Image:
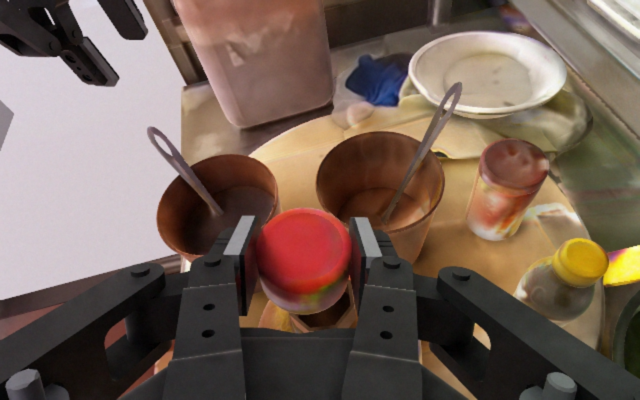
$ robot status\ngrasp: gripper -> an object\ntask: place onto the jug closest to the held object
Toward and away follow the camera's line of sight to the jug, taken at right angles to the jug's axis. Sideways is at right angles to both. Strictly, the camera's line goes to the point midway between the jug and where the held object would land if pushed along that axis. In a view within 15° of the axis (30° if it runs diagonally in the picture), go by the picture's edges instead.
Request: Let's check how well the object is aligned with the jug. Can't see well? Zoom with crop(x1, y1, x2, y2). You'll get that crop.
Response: crop(240, 210, 390, 360)
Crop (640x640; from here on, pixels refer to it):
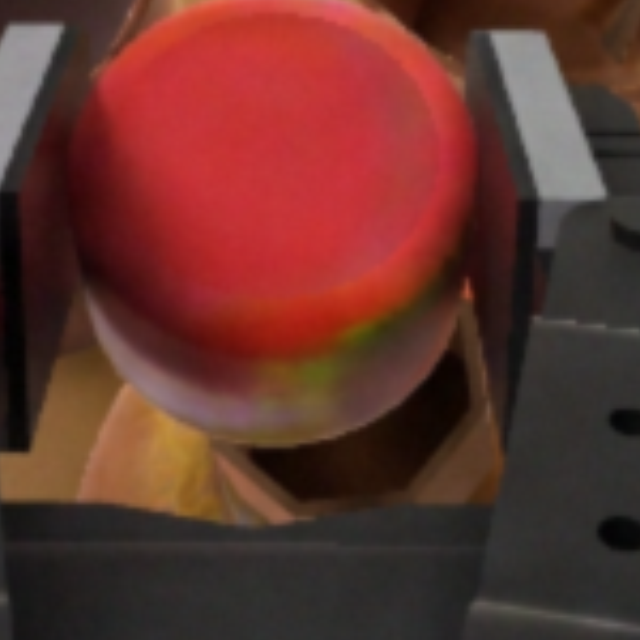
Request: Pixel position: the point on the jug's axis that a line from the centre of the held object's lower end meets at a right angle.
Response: (315, 301)
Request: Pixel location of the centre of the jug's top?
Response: (342, 372)
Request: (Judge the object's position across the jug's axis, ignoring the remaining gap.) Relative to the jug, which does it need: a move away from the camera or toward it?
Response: toward
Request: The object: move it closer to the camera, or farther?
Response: Closer
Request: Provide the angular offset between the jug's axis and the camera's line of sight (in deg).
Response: 22°
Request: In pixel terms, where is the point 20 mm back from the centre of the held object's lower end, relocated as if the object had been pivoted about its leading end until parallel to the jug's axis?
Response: (234, 169)
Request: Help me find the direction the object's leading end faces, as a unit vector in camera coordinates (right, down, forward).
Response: [-0.03, 0.61, 0.79]
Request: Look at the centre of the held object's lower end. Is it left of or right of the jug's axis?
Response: Left
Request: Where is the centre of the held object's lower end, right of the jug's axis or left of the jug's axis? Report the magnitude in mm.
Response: Left, 2.2 mm
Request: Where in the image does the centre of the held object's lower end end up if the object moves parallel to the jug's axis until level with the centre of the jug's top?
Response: (306, 340)
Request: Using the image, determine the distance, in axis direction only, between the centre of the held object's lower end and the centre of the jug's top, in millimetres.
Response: 18.3 mm
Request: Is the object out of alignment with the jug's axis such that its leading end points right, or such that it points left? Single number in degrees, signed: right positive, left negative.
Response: -10
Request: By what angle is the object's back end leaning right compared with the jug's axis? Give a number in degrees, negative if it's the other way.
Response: 10
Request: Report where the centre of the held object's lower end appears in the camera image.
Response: (275, 266)
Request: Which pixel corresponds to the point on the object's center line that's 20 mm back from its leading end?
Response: (275, 158)
